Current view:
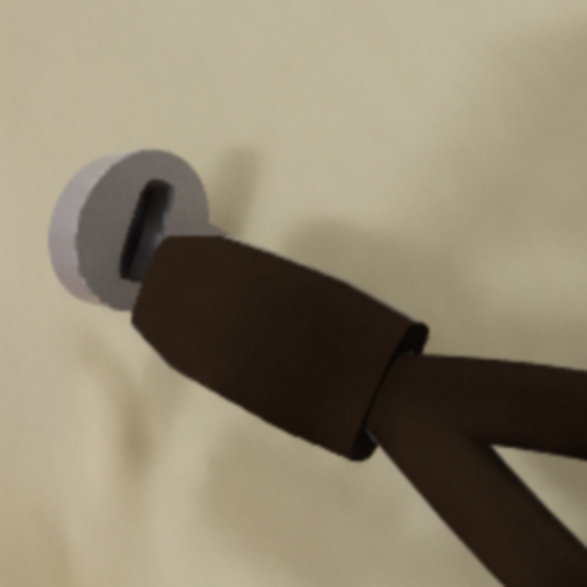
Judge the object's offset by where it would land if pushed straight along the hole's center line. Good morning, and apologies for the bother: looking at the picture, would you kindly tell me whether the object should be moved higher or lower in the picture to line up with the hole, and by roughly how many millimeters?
Higher, by 15.7 mm
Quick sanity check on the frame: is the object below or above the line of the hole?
Below
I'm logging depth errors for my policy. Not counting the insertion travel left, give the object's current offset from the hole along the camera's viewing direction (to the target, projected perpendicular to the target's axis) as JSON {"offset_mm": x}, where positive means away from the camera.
{"offset_mm": -12.0}
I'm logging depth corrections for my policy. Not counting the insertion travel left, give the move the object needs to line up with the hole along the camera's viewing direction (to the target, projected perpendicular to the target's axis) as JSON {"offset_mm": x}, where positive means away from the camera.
{"offset_mm": 12.0}
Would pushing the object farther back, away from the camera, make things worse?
No
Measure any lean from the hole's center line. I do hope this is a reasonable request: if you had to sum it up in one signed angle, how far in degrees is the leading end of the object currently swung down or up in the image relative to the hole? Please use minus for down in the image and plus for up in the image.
+7°
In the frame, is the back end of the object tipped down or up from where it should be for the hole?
down
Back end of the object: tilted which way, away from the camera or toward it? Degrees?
Away from the camera, 4°
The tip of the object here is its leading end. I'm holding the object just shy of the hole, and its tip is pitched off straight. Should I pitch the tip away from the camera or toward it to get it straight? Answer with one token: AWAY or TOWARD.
AWAY
